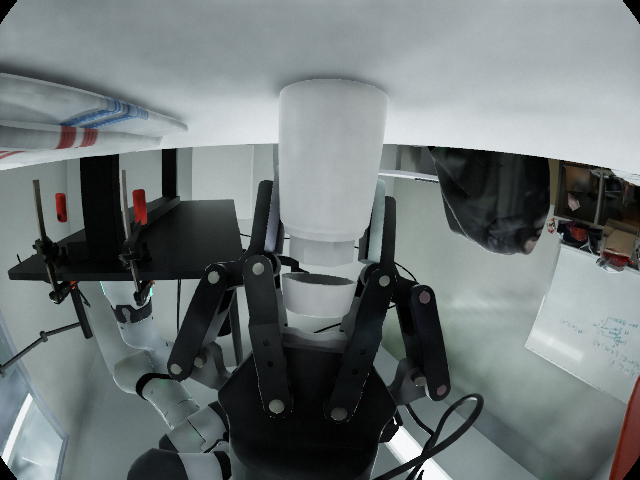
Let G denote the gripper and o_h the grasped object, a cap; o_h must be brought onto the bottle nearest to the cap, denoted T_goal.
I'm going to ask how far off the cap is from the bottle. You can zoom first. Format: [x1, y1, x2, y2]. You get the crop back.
[240, 210, 370, 340]
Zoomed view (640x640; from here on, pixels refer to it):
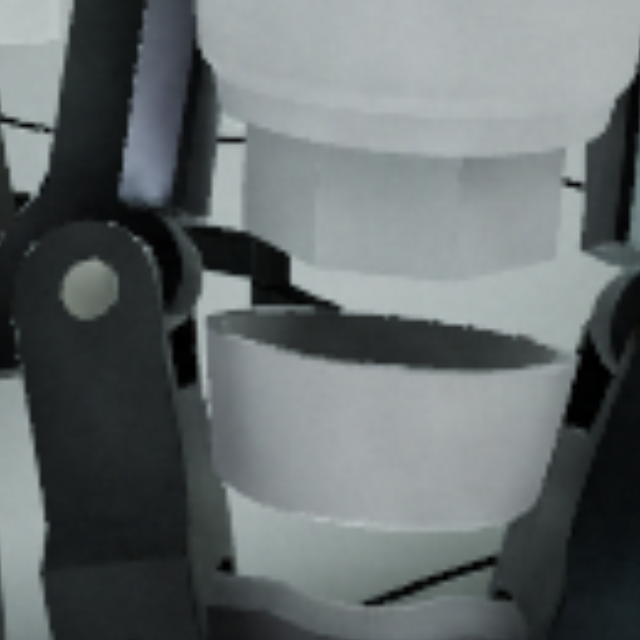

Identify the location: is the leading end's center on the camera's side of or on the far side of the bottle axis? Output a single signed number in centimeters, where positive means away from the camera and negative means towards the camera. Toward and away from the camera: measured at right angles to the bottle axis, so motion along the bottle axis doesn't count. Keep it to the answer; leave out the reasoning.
-0.2

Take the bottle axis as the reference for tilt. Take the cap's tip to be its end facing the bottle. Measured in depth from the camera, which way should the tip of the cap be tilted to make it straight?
Toward the camera

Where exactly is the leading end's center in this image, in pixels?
(390, 337)

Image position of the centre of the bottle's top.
(404, 224)

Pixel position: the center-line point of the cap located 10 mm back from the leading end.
(379, 448)

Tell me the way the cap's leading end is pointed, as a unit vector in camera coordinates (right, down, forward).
[0.10, -1.00, 0.00]

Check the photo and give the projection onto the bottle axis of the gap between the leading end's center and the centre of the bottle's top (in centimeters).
1.0 cm

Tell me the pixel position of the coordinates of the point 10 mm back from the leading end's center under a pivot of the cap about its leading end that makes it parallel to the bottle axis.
(384, 438)

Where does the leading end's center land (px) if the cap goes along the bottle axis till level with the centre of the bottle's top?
(397, 229)
